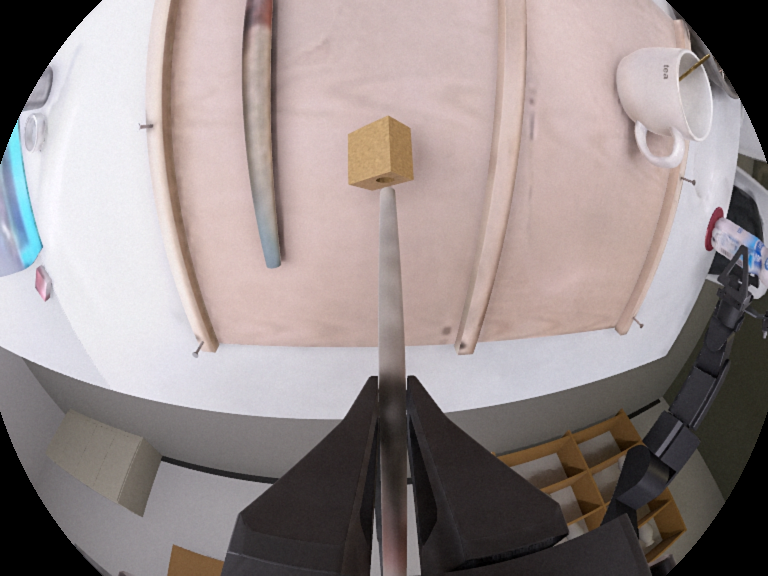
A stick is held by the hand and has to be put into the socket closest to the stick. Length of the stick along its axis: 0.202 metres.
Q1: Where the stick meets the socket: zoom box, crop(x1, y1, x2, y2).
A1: crop(350, 150, 450, 250)
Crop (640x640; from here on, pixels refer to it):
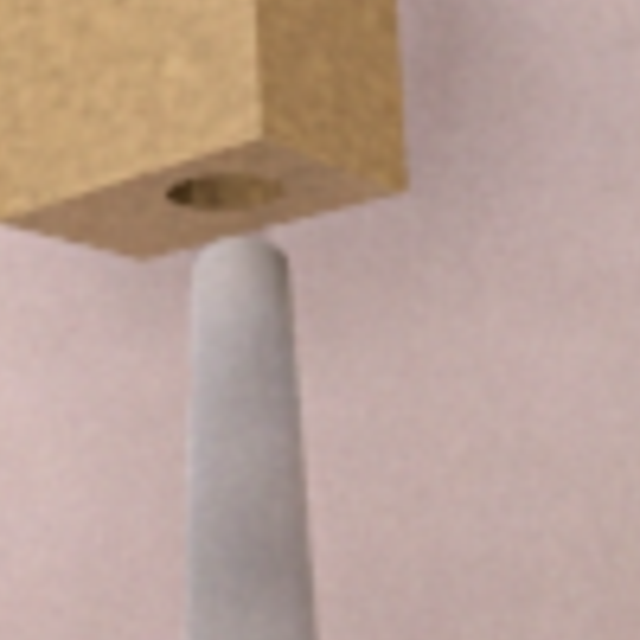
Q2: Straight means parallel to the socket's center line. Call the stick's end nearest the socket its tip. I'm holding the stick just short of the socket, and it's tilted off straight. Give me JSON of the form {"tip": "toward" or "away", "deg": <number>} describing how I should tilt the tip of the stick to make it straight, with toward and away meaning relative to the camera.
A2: {"tip": "toward", "deg": 26}
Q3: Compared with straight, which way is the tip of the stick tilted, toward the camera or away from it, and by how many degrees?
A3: Away from the camera, 26°
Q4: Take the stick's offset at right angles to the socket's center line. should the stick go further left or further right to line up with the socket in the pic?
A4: further left
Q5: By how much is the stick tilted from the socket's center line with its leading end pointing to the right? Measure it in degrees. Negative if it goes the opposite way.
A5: 0
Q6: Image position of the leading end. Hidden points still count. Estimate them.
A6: (240, 269)
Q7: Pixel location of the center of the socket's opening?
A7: (225, 192)
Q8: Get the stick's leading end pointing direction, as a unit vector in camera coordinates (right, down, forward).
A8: [-0.02, -0.93, 0.36]
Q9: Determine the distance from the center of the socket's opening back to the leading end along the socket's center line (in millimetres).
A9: 6.7 mm
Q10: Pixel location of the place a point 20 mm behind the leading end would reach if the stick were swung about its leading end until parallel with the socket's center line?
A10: (249, 509)
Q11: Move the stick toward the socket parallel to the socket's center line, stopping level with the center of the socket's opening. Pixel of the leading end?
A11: (238, 192)
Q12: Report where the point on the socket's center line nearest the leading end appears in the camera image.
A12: (228, 269)
